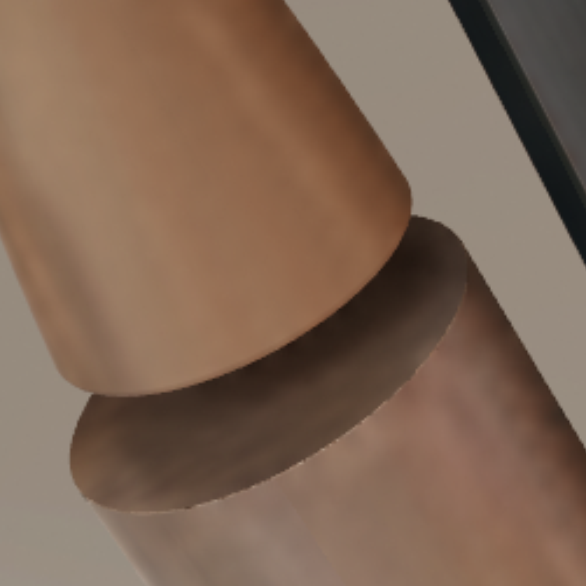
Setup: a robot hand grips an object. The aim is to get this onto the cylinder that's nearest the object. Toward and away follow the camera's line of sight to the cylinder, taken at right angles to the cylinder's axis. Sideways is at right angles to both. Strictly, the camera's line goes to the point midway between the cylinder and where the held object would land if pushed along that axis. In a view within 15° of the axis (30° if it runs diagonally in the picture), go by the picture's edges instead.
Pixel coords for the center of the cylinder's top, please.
(265, 358)
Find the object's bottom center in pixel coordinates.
(234, 278)
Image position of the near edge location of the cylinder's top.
(323, 448)
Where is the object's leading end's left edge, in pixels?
(59, 375)
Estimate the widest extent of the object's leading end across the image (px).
398 px
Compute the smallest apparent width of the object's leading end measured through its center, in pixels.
165 px
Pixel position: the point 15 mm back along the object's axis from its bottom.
(121, 71)
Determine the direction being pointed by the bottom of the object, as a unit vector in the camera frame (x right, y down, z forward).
[0.38, 0.74, 0.55]
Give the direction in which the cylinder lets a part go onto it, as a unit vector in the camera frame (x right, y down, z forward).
[0.44, 0.70, 0.56]
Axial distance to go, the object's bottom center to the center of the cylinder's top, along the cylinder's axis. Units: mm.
6.8 mm
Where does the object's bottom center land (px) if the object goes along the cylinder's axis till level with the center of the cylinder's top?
(288, 362)
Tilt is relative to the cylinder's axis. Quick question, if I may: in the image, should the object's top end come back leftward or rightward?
It should come back 4° leftward.
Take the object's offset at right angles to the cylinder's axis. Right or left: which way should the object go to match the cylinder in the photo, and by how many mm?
Left, 1.1 mm
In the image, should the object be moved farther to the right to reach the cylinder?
No
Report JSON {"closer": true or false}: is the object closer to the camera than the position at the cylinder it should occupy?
{"closer": true}
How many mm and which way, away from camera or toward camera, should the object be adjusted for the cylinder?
2.3 mm away from the camera.
